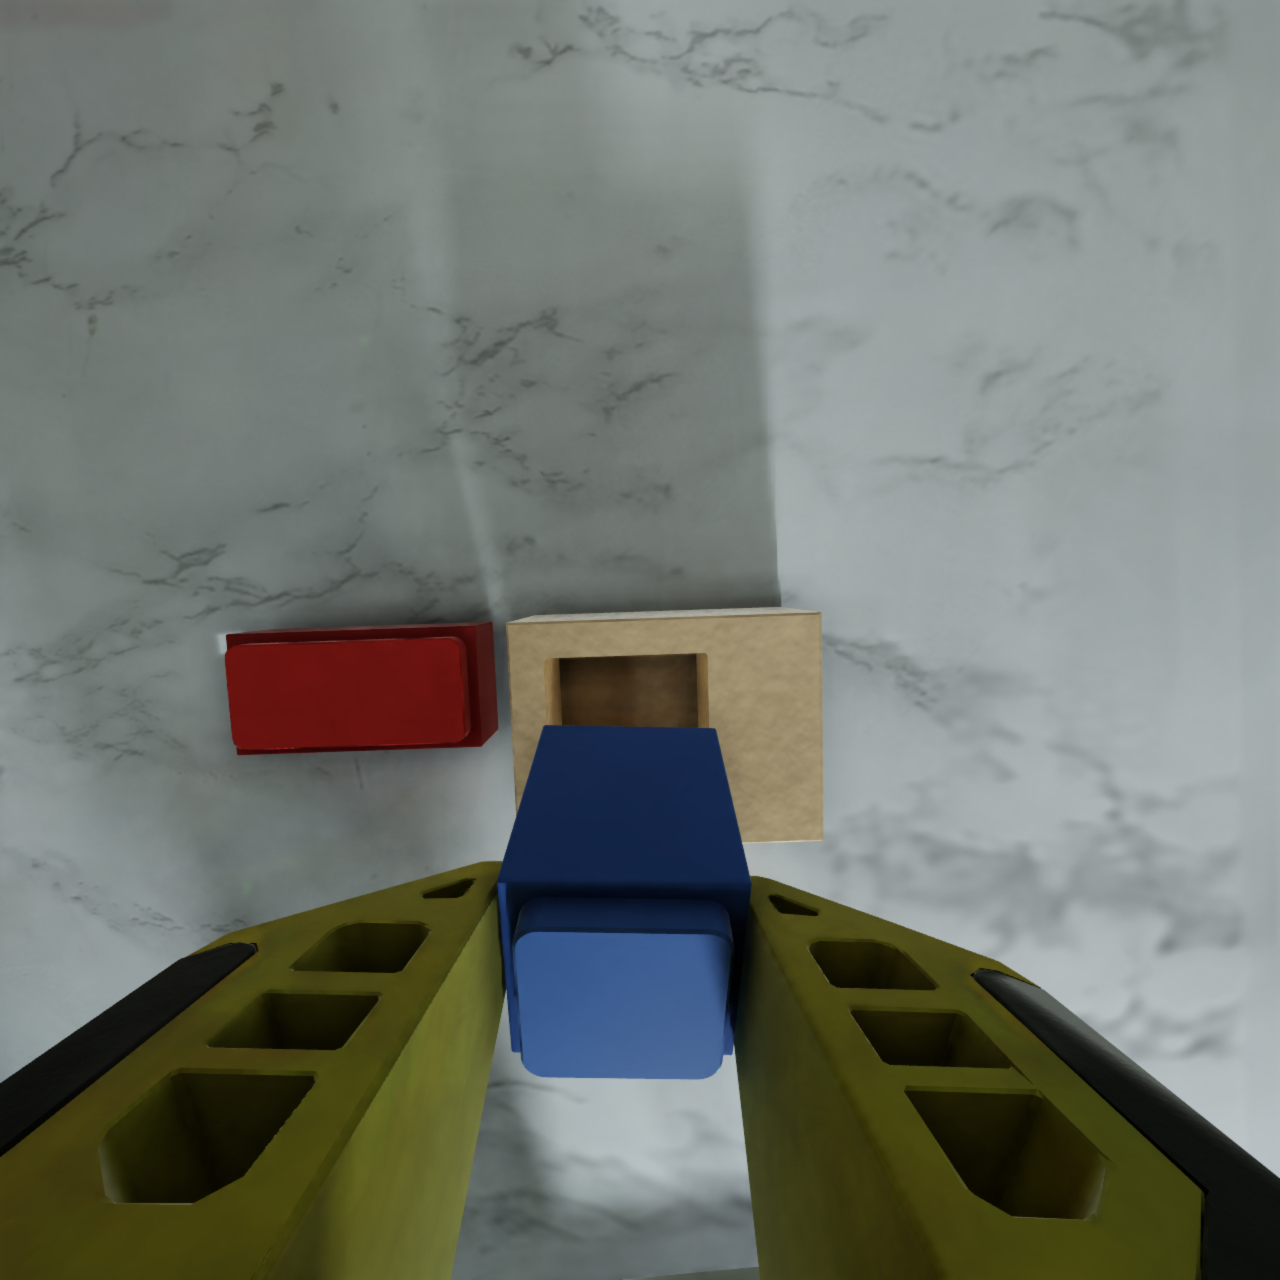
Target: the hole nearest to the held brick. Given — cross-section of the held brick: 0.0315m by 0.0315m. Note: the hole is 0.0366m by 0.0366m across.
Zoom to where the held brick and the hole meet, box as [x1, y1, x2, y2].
[340, 500, 970, 1130]
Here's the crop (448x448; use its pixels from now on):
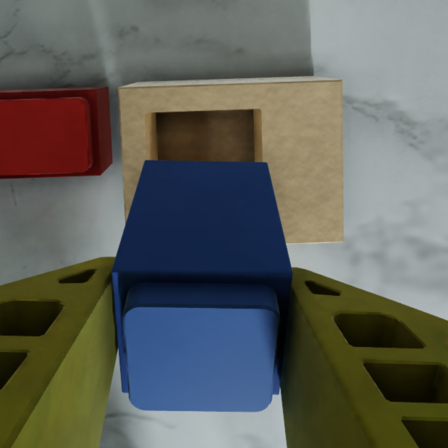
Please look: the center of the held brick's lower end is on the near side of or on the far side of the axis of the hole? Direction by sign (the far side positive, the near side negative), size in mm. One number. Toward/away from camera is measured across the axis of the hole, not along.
7
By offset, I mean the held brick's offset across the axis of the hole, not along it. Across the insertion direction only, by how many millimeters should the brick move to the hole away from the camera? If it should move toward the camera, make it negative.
-7 mm
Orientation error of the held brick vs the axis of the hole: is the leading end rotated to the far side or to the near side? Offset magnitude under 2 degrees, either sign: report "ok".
Near side
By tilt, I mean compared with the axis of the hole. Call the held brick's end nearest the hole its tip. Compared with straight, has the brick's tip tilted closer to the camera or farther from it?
Closer to the camera.
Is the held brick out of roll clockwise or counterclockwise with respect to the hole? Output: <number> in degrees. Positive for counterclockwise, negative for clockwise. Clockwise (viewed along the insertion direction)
-3
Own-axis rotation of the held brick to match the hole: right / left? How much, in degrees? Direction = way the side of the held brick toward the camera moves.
Left, 3 degrees
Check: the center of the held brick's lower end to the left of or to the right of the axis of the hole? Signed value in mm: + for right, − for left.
1
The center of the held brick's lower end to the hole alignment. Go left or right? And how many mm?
Left, 1 mm
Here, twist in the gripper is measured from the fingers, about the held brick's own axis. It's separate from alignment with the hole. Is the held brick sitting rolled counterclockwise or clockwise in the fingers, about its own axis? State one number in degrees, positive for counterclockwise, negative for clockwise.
1
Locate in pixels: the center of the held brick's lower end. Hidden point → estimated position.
[205, 212]
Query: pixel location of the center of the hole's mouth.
[205, 168]
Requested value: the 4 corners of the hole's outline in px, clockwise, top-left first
[144, 112], [261, 108], [264, 222], [149, 226]
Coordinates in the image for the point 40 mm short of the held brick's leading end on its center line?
[201, 346]
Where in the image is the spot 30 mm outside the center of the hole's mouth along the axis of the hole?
[203, 197]
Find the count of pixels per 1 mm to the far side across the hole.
3.1
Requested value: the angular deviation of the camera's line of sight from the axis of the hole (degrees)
14 degrees
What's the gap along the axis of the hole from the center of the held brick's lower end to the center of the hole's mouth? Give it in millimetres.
Can't tell exactly from nearly end-on: probably 9 to 24 mm. A look from the side would help.
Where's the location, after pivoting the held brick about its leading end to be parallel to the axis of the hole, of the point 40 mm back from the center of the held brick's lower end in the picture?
[201, 291]
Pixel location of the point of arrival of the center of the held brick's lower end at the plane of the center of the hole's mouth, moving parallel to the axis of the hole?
[206, 189]
